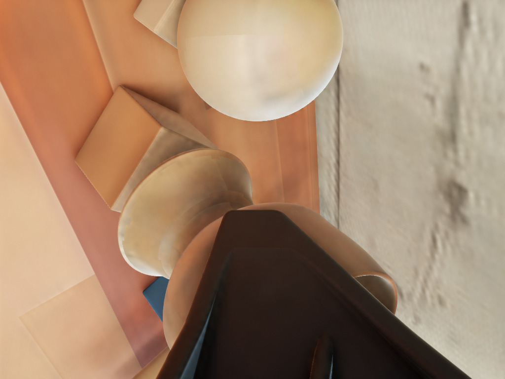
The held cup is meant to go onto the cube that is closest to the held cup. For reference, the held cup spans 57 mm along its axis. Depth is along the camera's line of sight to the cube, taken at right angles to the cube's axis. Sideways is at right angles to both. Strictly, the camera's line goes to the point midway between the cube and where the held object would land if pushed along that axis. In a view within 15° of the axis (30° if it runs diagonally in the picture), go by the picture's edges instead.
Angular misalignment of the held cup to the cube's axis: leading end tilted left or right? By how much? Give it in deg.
0°
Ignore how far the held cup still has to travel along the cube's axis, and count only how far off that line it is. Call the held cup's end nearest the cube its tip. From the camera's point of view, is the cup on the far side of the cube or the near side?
The near side
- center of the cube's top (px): x=171, y=181
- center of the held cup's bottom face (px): x=185, y=211
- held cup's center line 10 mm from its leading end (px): x=203, y=232
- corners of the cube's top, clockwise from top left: x=163, y=125, x=227, y=156, x=177, y=230, x=109, y=209
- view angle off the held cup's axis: 47°
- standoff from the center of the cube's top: 18.4 mm
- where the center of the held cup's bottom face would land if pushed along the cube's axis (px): x=155, y=177
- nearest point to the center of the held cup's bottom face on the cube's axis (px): x=201, y=215
